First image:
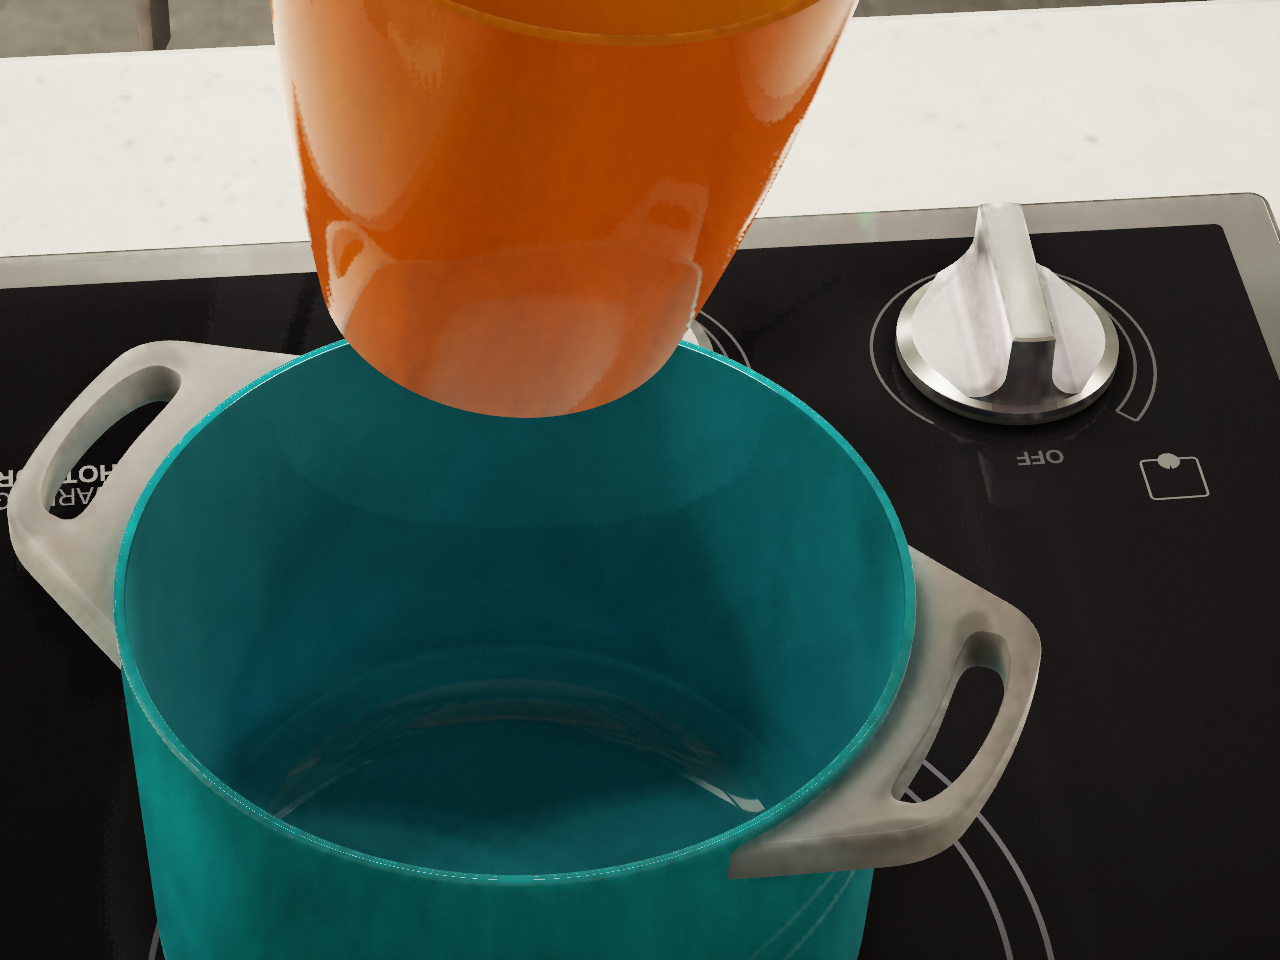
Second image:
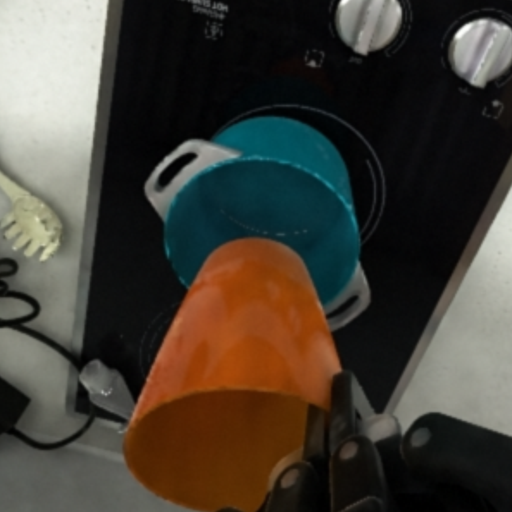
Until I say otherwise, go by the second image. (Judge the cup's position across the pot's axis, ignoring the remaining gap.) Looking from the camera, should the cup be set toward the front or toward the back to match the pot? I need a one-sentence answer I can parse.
It should be set toward the back.
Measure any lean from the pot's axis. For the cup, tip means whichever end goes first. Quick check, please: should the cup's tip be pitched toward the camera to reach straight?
No
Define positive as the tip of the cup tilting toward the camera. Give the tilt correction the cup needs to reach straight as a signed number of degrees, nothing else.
-6
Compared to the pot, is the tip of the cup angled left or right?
Left.
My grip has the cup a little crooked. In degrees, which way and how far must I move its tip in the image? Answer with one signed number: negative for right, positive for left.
-5°
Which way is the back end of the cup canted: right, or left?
It's canted right.
